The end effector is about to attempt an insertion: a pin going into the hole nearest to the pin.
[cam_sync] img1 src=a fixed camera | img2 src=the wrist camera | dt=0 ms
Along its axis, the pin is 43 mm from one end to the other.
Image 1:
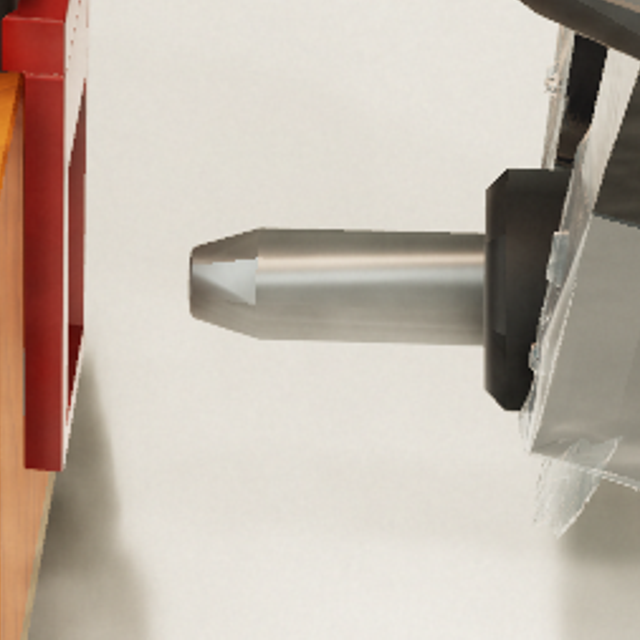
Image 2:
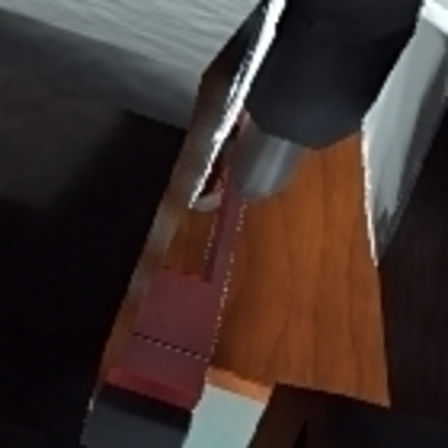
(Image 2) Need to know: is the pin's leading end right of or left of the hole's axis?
Right

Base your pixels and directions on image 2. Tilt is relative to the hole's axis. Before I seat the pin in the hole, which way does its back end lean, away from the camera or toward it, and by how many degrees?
Toward the camera, by 4 degrees.

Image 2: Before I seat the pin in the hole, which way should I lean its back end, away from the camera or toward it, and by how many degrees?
Away from the camera, by 4 degrees.

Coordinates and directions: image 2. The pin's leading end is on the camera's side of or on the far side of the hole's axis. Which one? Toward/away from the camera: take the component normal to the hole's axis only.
Camera's side

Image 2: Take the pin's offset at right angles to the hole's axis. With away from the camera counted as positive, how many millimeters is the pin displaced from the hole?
-2 mm

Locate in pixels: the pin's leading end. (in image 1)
(191, 282)

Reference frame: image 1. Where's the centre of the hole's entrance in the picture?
(74, 249)

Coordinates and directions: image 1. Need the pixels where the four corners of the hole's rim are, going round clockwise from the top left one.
(84, 79), (80, 324), (65, 416), (69, 168)

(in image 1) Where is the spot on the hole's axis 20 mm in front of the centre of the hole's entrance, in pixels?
(344, 272)

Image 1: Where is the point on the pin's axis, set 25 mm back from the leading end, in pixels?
(541, 291)

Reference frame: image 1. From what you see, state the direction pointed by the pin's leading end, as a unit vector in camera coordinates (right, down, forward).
[-0.99, -0.01, 0.17]

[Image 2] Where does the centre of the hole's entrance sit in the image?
(189, 188)

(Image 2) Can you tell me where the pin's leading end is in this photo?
(249, 185)

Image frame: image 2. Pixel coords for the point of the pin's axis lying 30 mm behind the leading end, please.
(320, 45)

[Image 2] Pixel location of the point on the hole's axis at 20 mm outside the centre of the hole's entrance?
(231, 94)

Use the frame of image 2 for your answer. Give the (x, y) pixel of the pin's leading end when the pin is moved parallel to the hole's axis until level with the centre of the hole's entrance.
(229, 225)

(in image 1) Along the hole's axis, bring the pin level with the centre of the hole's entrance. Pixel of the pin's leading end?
(65, 271)

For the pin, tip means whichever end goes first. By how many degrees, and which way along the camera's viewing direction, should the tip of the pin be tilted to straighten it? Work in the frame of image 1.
3° toward the camera

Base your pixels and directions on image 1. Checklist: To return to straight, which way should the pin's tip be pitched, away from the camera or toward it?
The tip should be pitched 3° toward the camera.
